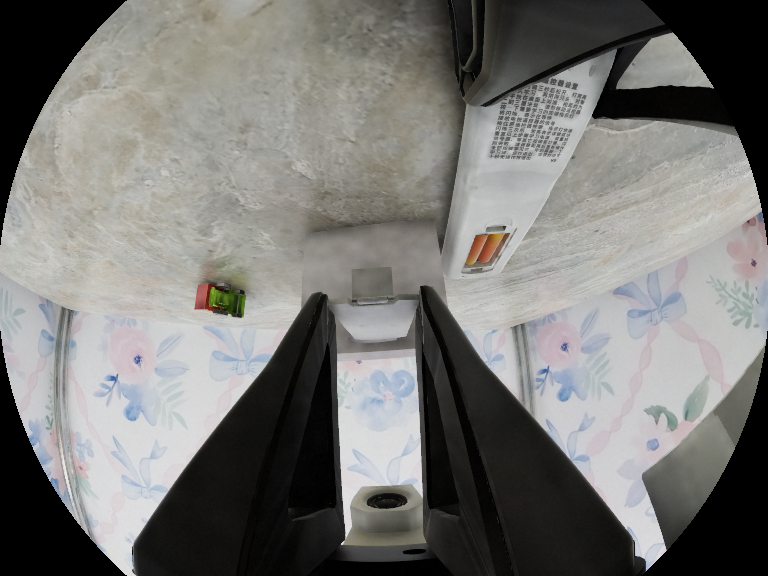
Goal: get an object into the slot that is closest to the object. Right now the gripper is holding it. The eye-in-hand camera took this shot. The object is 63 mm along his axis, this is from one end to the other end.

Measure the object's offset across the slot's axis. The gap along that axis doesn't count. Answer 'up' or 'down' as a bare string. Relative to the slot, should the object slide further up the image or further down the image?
up
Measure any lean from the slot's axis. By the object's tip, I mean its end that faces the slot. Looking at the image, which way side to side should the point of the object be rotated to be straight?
Right
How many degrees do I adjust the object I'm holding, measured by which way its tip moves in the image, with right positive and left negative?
6°
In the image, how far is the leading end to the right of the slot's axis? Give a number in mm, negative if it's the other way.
6.4
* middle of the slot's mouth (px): (371, 338)
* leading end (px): (380, 336)
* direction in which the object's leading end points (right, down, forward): [0.02, 0.34, 0.94]
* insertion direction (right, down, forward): [0.12, 0.32, 0.94]
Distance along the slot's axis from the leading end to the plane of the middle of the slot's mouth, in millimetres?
Unclear when looking along the axis: roughly 2 to 17 mm. A look from the side would help.
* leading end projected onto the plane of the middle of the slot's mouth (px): (383, 340)
